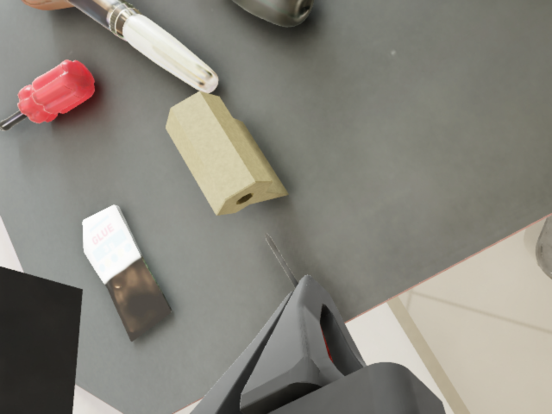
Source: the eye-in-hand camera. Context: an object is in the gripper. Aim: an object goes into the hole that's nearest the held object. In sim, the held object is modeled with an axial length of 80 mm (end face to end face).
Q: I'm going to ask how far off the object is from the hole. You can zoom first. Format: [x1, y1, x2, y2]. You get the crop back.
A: [200, 160, 350, 310]
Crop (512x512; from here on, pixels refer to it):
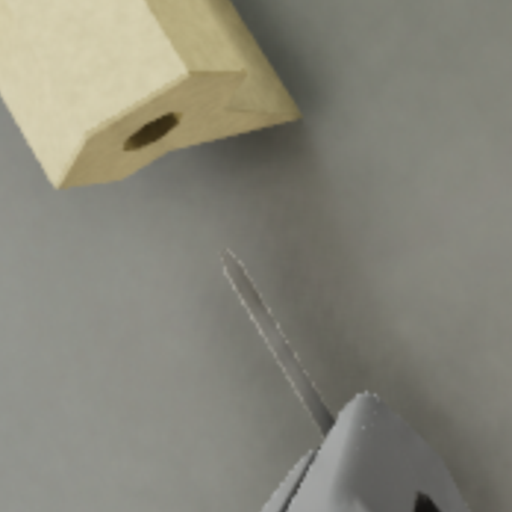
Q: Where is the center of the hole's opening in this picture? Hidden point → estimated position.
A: [153, 131]
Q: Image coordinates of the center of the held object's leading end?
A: [221, 248]
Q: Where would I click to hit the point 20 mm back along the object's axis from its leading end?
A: [307, 392]
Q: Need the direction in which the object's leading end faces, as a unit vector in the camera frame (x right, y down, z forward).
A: [-0.51, -0.83, 0.23]
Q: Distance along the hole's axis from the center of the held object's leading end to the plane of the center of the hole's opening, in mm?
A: 14 mm
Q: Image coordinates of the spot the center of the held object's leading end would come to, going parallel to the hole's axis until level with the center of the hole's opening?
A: [161, 149]
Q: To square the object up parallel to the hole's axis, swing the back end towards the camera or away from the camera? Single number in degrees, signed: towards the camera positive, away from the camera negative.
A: 0
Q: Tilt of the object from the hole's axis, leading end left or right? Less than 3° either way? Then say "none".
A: none
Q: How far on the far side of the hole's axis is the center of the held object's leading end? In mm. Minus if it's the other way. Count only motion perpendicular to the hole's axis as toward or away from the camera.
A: 9
